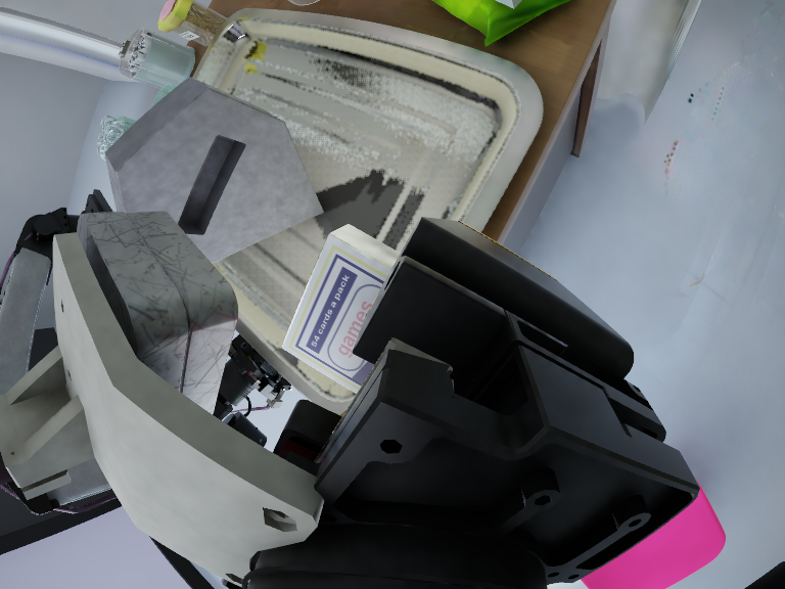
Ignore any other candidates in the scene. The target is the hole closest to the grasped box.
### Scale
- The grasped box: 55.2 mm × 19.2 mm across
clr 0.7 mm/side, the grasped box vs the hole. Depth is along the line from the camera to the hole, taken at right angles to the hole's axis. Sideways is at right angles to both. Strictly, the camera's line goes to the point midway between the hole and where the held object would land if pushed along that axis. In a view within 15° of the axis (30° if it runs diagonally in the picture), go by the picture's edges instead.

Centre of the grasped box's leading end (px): (311, 287)
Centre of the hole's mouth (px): (208, 188)
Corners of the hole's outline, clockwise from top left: (217, 134), (246, 144), (204, 235), (174, 233)
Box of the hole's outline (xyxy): [174, 134, 246, 235]
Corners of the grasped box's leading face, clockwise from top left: (328, 231), (347, 222), (299, 328), (279, 348)
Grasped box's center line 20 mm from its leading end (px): (354, 313)
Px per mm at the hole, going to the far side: 1.4
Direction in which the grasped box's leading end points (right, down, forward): [-0.86, -0.50, 0.02]
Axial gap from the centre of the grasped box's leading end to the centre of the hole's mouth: 86.2 mm
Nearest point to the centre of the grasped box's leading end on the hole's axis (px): (311, 287)
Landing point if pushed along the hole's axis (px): (208, 187)

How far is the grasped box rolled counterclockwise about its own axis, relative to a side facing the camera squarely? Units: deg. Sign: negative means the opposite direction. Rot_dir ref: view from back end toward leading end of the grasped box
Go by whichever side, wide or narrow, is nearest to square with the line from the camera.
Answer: +30.0

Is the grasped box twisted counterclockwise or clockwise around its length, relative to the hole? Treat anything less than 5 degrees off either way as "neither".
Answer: Counterclockwise

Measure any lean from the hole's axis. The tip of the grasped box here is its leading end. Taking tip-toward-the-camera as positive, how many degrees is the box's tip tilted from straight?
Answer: 14.3 degrees

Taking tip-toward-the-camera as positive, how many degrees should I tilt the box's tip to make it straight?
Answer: -14.3 degrees
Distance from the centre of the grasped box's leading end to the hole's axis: 0.2 mm
